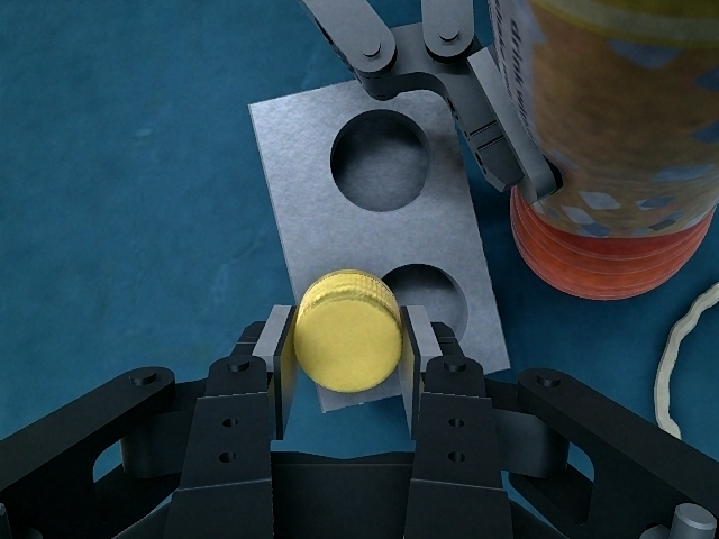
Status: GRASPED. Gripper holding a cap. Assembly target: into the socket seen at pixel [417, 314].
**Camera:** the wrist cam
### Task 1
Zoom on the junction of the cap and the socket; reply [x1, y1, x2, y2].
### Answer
[160, 120, 520, 480]
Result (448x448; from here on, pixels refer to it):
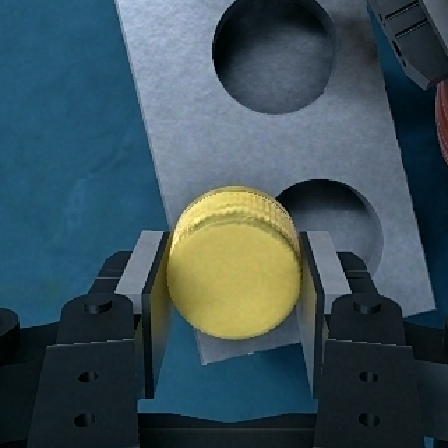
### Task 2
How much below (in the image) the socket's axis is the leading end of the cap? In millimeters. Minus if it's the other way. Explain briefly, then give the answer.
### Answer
Leading end at [235, 246], socket at [320, 242]
Gap along the axis ≈ 11.5 mm
Pushed straight in, it lands at [235, 241]
Its miss has a component of 1.2 px toward the top of the picture
Scale that way ≈ 3.81 px/mm
Offset = 1.2 / 3.81 = 0.3 mm
Answer: -0.3
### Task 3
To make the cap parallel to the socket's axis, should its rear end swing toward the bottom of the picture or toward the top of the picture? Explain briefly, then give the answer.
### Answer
Leading end at [235, 246]
20 mm back along its center line: [234, 280]
If it were straight, that would be at [234, 256]
The difference has a component of 24.2 px toward the bottom of the picture
At about 4.62 px/mm, that's 24.2 / 4.62 = 5.2 mm
Its rear end leans asin(5.2 / 20) = 15° that way, so its leading end points toward the top of the picture
Answer: Up
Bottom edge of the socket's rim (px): [320, 305]
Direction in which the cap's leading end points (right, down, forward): [-0.01, -0.29, 0.96]
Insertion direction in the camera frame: [-0.01, -0.02, 1.00]
